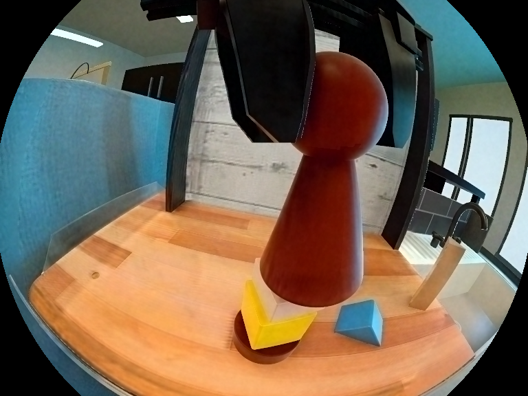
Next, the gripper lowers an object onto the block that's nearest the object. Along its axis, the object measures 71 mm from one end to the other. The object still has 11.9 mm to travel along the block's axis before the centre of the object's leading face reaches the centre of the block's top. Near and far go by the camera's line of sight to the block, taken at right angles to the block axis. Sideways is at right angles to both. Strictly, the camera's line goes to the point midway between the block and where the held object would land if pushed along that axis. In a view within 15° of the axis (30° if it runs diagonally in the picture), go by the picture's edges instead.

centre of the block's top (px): [294, 274]
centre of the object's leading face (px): [311, 267]
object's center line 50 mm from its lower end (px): [329, 124]
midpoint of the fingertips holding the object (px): [326, 143]
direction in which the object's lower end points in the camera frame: [-0.01, 0.93, 0.36]
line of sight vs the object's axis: 49°
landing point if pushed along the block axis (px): [302, 288]
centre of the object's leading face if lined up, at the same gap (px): [301, 253]
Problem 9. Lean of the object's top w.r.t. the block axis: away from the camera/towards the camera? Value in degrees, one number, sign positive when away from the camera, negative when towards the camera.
-5
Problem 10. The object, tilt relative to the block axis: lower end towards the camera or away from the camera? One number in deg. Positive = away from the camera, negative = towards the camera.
5
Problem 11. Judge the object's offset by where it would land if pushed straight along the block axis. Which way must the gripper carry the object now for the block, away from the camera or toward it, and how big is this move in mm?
Away from the camera, 7 mm.
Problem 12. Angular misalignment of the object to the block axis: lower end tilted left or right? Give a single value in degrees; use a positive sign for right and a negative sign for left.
8
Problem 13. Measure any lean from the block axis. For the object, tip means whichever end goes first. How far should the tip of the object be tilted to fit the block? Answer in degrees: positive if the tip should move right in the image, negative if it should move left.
-8°
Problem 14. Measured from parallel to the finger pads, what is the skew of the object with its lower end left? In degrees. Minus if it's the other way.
1
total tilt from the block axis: 10°
